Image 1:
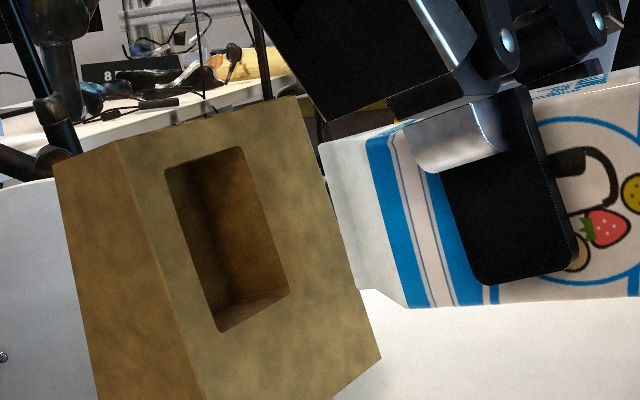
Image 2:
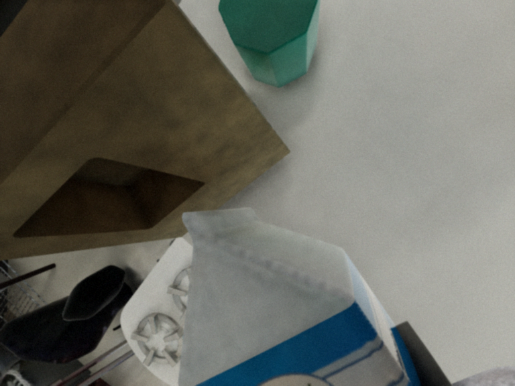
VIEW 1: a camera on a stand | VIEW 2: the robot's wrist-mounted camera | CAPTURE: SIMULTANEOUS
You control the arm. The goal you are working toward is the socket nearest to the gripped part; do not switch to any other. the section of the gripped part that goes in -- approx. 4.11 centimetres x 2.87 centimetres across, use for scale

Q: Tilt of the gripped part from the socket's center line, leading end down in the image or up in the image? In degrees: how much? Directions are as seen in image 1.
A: 4 degrees up

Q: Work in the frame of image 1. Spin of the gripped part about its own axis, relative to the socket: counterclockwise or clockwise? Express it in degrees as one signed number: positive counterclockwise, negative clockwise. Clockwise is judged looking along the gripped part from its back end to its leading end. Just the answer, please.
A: 1

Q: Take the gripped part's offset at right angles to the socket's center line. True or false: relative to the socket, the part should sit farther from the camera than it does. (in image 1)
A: False

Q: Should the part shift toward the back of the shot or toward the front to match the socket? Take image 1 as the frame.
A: Toward the front

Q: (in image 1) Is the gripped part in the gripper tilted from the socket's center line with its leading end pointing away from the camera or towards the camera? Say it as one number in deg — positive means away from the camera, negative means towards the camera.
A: 2

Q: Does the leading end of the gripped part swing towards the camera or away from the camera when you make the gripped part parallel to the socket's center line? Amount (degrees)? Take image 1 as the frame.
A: 2 degrees towards
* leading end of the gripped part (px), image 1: (337, 218)
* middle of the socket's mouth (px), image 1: (230, 235)
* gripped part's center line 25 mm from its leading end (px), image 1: (415, 206)
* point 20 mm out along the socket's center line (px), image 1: (287, 220)
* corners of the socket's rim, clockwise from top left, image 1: (160, 169), (241, 144), (291, 293), (218, 335)
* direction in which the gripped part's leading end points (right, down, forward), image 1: [-0.77, 0.13, 0.63]
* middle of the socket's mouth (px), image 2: (130, 204)
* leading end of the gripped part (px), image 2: (225, 209)
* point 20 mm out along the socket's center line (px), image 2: (159, 263)
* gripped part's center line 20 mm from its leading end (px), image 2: (263, 273)
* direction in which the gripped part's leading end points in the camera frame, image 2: [-0.53, -0.83, 0.19]
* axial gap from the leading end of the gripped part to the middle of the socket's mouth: 18 mm
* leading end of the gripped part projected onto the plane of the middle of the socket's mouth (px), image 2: (195, 161)
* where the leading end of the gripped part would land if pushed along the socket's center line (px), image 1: (288, 230)

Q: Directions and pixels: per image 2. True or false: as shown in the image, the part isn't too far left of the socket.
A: True

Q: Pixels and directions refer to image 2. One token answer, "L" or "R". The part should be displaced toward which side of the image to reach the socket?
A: L
